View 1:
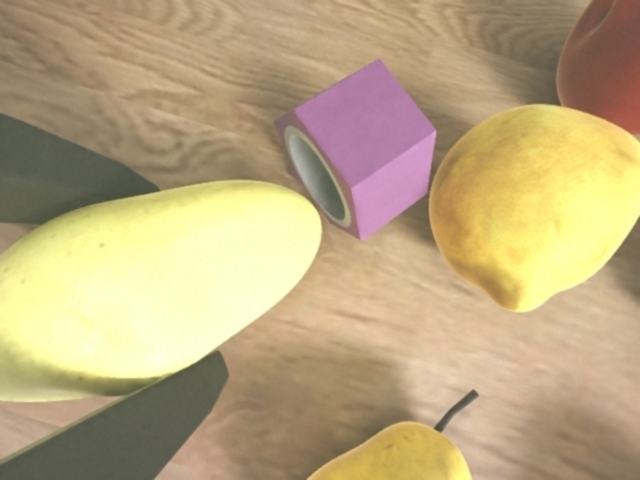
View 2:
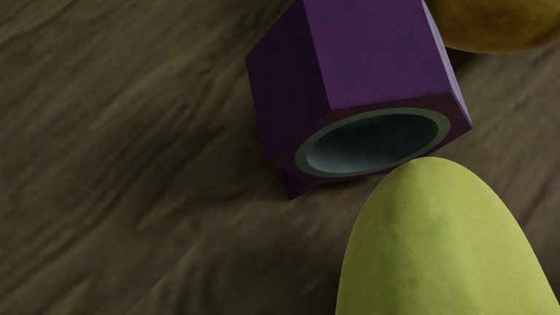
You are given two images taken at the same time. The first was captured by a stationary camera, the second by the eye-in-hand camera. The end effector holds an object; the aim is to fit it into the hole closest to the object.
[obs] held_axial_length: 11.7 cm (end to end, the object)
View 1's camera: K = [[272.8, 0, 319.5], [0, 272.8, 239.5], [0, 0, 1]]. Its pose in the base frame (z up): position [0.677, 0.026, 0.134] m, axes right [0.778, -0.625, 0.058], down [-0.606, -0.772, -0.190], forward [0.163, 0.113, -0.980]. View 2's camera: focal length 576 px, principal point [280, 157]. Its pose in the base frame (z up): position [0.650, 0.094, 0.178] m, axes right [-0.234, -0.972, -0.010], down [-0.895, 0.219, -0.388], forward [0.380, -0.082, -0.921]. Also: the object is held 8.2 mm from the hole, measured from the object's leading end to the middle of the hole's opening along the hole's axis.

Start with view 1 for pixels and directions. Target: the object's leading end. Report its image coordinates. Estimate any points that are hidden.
[318, 215]
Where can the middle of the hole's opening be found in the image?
[316, 180]
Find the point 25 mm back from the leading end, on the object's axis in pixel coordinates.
[253, 241]
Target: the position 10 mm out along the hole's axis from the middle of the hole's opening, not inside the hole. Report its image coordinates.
[294, 194]
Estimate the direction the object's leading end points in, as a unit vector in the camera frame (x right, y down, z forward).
[0.91, -0.38, 0.14]
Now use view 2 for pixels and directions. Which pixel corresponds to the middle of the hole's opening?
[371, 145]
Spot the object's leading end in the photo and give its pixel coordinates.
[427, 161]
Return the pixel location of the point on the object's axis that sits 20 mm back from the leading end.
[433, 234]
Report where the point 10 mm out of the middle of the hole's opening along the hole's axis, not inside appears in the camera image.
[381, 179]
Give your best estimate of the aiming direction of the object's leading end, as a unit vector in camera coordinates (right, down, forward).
[0.03, -0.92, 0.40]
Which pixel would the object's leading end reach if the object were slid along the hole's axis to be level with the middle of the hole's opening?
[418, 133]
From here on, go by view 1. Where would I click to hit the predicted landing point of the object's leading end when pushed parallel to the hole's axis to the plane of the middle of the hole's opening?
[336, 203]
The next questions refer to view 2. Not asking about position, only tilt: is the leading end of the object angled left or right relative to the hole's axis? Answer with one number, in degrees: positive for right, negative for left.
12
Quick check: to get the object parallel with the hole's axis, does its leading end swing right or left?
left
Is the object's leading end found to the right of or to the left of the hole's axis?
right
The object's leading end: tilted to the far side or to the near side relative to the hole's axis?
far side
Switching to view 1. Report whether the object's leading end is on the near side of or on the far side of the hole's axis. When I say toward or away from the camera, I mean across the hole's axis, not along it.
near side
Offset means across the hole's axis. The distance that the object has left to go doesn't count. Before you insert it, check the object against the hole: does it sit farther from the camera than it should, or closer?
Closer
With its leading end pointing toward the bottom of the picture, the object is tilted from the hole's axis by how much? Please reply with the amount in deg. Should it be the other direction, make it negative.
12
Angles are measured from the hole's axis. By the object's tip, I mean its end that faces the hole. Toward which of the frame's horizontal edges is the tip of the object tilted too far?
Toward the bottom edge
